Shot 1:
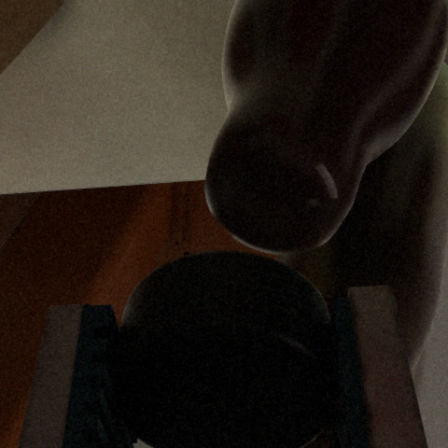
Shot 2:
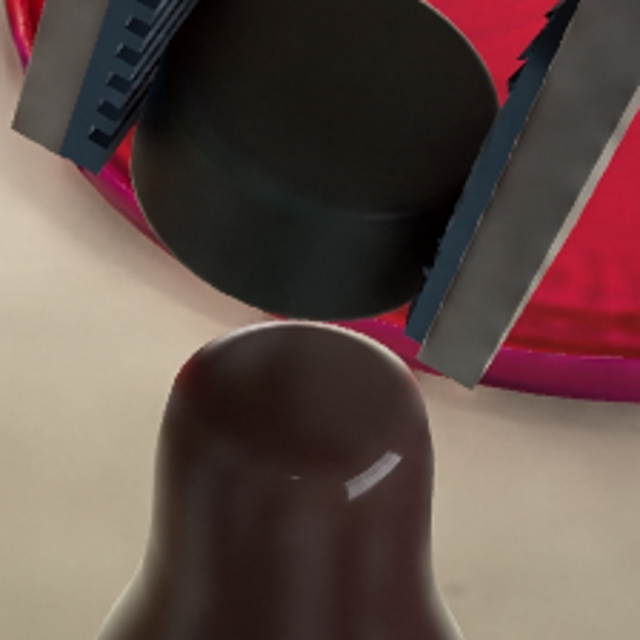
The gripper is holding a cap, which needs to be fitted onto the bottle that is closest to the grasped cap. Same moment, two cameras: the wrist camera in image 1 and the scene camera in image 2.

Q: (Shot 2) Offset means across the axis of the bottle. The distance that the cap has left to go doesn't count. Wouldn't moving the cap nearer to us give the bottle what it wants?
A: No
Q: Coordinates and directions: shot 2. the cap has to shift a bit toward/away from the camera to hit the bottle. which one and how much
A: away, 2 mm
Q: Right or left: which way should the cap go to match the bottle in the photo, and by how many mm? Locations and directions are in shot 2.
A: Right, 1 mm
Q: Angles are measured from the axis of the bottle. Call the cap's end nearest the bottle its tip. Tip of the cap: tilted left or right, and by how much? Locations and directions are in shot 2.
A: Left by 13°
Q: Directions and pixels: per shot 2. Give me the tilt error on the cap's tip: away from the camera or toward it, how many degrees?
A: Away from the camera, 6°
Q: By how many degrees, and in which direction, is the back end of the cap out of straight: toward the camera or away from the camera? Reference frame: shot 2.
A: 6°, toward the camera
